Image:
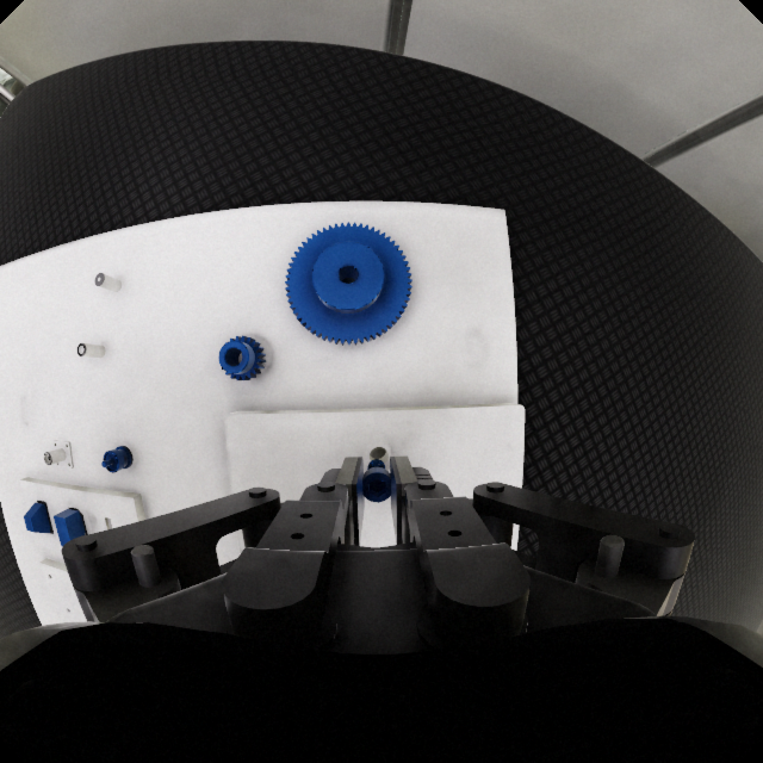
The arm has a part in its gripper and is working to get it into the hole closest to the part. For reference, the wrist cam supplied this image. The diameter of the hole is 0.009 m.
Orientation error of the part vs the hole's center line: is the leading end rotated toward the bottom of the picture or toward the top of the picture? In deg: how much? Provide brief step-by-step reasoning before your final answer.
Leading end at x=376, y=467
20 mm back along its center line: x=377, y=481
If it were straight, that would be at x=379, y=479
The difference has a component of 1.6 px toward the bottom of the picture
At about 2.37 px/mm, that's 1.6 / 2.37 = 0.7 mm
Its back end leans asin(0.7 / 20) = 2° that way, so its leading end points toward the top of the picture
Answer: up, 2 degrees
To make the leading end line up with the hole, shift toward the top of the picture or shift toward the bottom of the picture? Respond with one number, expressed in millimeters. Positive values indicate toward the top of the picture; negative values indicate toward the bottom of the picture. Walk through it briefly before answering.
Leading end at x=376, y=467, hole at x=379, y=456
Gap along the axis ≈ 8.9 mm
Pushed straight in, it lands at x=375, y=462
Its miss has a component of 6.1 px toward the bottom of the picture
Scale that way ≈ 2.03 px/mm
Offset = 6.1 / 2.03 = 3.0 mm
Answer: 3.0
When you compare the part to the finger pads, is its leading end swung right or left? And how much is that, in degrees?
left, 1 degree
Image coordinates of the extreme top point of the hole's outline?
x=379, y=447
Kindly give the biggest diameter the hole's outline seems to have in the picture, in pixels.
19 px
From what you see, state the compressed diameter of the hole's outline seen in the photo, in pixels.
18 px
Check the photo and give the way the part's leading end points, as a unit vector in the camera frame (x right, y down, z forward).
[-0.02, -0.05, 1.00]
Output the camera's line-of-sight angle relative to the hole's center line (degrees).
14 degrees
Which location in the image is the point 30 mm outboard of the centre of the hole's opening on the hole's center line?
x=384, y=473
